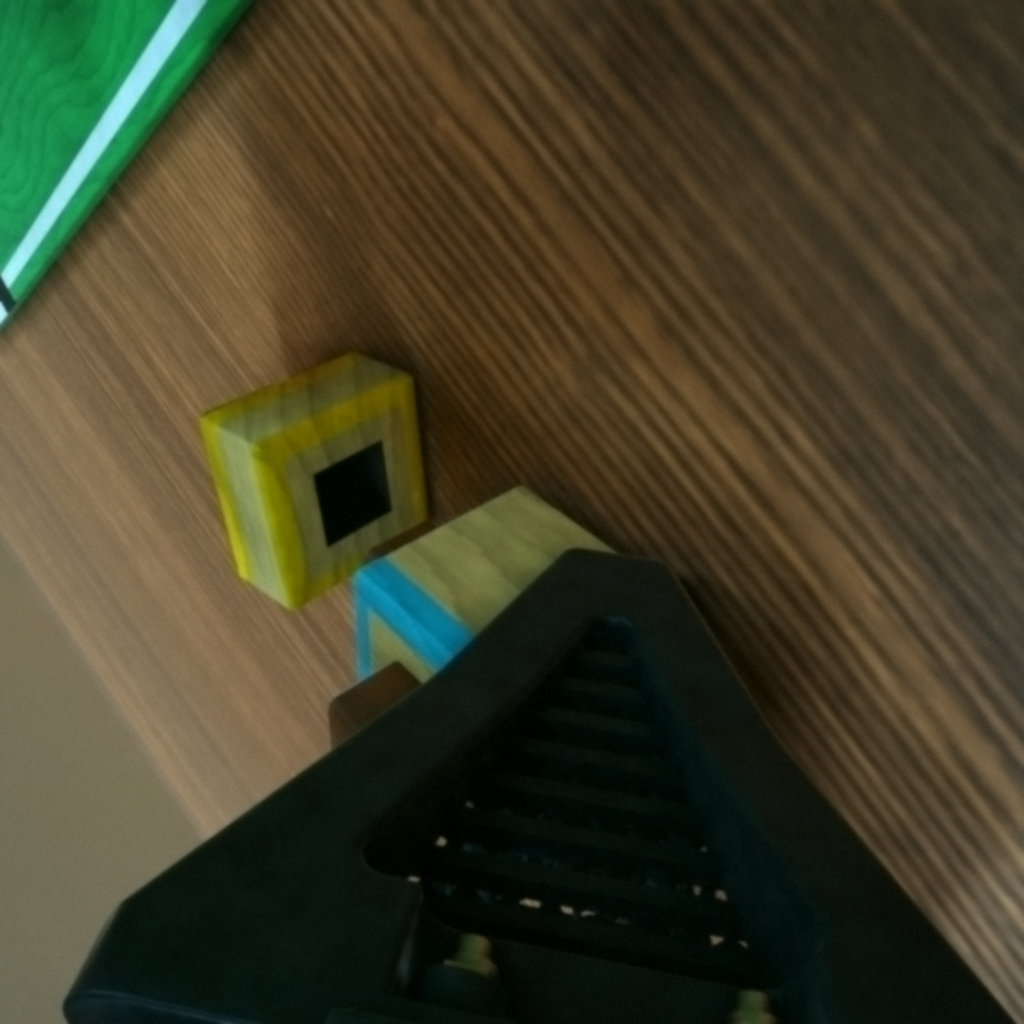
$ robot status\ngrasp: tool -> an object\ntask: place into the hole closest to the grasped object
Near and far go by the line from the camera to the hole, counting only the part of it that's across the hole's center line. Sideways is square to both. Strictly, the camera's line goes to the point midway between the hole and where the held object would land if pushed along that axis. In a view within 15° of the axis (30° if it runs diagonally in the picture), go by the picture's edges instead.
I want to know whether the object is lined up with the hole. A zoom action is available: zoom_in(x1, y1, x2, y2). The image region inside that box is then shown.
zoom_in(270, 410, 620, 760)
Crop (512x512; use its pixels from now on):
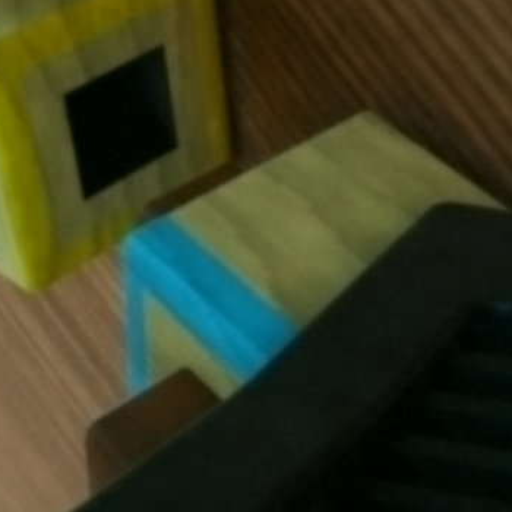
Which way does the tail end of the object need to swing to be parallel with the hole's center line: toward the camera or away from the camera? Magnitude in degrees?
toward, 4°
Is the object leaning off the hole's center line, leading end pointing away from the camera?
no
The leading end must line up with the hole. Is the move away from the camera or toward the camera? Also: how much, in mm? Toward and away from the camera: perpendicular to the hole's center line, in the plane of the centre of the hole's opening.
toward, 4.7 mm
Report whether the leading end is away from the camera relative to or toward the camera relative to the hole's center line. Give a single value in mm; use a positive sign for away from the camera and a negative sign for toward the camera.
+4.7
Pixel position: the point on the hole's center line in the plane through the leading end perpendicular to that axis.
[185, 155]
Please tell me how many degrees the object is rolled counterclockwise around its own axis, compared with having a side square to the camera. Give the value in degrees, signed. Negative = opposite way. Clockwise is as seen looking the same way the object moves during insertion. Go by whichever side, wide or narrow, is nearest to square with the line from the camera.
-33
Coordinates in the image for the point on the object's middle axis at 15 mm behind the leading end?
[269, 298]
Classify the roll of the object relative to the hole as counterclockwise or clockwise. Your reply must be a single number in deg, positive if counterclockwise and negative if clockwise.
-1
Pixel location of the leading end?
[180, 221]
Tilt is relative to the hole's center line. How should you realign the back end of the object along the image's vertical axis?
Tilt it up
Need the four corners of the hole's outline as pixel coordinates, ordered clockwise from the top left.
[62, 94], [164, 42], [179, 147], [83, 203]
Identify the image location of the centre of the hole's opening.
[124, 122]
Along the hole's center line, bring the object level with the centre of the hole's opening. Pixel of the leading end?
[121, 186]
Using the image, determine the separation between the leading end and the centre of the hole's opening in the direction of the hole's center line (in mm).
10.3 mm
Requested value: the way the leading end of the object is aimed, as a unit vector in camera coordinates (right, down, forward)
[-0.68, -0.50, 0.53]
